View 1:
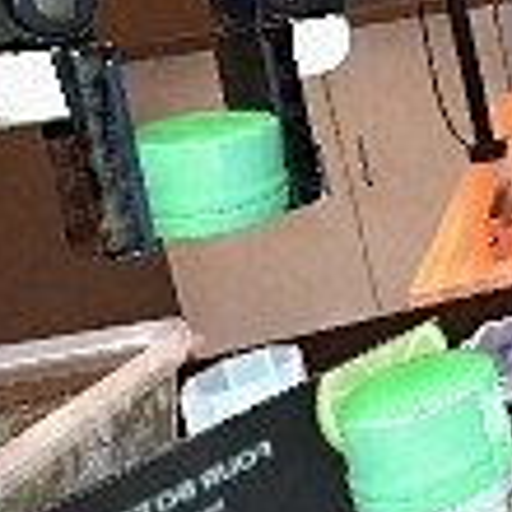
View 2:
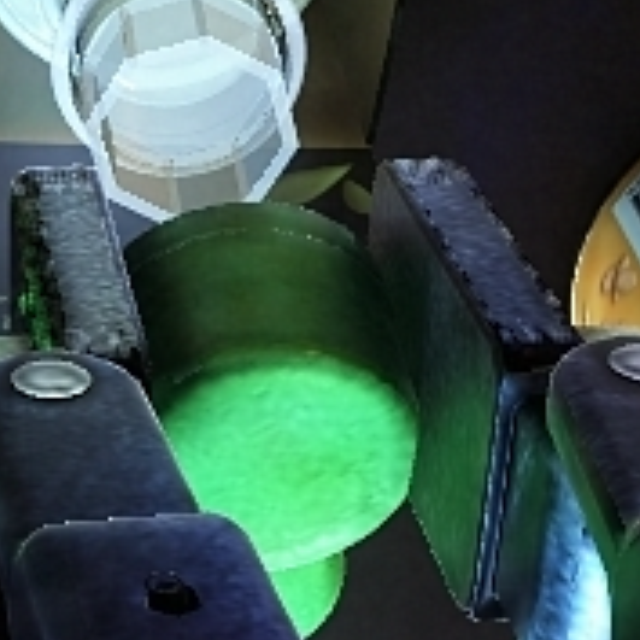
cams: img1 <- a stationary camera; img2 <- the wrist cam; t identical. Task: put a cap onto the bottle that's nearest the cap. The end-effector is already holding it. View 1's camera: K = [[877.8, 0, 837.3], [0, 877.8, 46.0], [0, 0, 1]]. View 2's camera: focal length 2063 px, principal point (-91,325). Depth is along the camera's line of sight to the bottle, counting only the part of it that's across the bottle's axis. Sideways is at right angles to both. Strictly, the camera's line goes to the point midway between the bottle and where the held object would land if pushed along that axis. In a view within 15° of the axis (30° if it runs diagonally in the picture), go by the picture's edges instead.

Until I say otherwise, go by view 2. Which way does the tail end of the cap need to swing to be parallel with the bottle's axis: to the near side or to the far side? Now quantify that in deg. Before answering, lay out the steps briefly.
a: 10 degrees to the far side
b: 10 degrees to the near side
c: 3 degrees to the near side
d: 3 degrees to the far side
If it were straight, the cap would be seen about 31° from end-on
It's seen about 41° from end-on
Its tail end leans 41 - 31 = 10° to the far side, so its leading end points to the near side
=> b
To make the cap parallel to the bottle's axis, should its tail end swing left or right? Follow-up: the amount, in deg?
left, 1 degree
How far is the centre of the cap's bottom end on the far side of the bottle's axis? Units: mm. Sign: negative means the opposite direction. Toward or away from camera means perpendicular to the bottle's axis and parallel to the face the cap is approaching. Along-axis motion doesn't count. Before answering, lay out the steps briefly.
View 2: leading end at (233,323), bottle at (191,135)
View 1: leading end at (211,212), bottle at (241,370)
Let g be the gap along the axis, d the offset away from view 2's camera, and s the offset to the right in view 2
s ≈ 0.7 mm
In view 2 it looks 16.1 mm out along the axis: 0.44 g + 0.9 d = 16.1
In view 1 it looks 30.5 mm out along the axis: 0.95 g - 0.27 d + 0.16 s = 30.5
Solving: g = 32.5 mm, d = 2.0 mm
=> 2.0
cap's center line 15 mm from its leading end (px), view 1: (203,137)
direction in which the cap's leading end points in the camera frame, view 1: [-0.02, 0.98, 0.18]
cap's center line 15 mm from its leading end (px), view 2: (260,446)
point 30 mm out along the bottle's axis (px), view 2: (218,288)
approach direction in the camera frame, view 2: [0.04, -0.51, 0.86]
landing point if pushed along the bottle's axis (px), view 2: (201,152)
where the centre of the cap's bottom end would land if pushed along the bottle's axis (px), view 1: (251,369)
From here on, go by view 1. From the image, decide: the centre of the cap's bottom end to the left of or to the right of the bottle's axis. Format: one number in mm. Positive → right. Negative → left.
1.7
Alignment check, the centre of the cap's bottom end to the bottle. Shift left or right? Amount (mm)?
left, 1.7 mm
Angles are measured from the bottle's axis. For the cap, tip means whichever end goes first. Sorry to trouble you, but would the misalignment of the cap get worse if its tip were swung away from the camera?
Yes
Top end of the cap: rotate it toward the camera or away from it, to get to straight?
Away
